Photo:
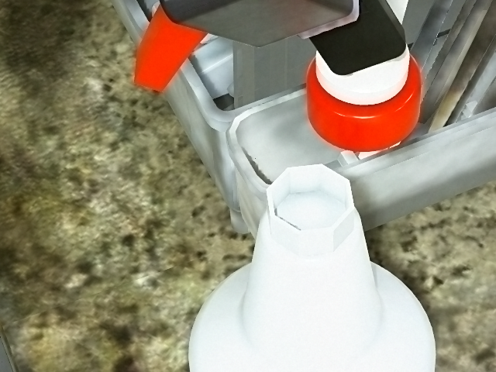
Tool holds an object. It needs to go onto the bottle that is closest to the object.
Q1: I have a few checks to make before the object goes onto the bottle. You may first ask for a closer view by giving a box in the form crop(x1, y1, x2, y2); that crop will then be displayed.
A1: crop(206, 10, 496, 300)
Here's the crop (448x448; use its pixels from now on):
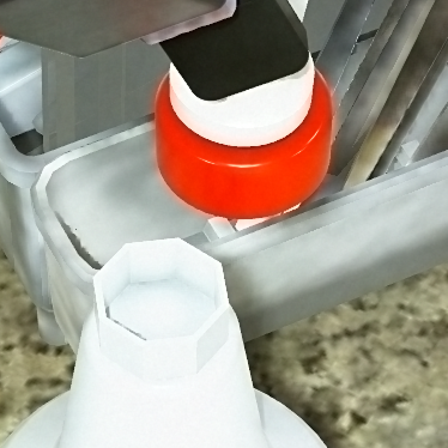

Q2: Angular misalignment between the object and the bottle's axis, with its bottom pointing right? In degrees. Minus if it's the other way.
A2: +0.6

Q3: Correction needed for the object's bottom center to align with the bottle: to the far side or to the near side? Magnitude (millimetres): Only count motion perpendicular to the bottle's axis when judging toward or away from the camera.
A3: 8.7 mm to the near side

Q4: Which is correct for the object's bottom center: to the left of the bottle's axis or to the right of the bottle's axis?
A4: Right

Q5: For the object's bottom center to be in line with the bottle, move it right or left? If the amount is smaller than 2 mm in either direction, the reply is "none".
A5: Left

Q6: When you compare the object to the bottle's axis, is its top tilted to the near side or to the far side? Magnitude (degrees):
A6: 0.2° to the near side

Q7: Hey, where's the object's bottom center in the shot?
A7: [243, 150]

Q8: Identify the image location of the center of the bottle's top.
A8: [160, 291]

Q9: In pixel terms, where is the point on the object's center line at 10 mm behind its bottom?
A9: [243, 116]

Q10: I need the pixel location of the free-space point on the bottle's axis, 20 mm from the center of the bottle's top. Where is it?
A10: [160, 228]

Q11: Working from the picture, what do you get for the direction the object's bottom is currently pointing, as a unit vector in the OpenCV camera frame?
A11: [0.04, 0.60, 0.80]

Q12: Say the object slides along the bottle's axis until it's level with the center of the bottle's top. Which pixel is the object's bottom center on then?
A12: [239, 257]

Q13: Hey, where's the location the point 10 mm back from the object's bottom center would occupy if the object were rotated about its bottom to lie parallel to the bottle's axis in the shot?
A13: [244, 116]

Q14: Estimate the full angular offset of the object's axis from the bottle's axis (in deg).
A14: 0.7
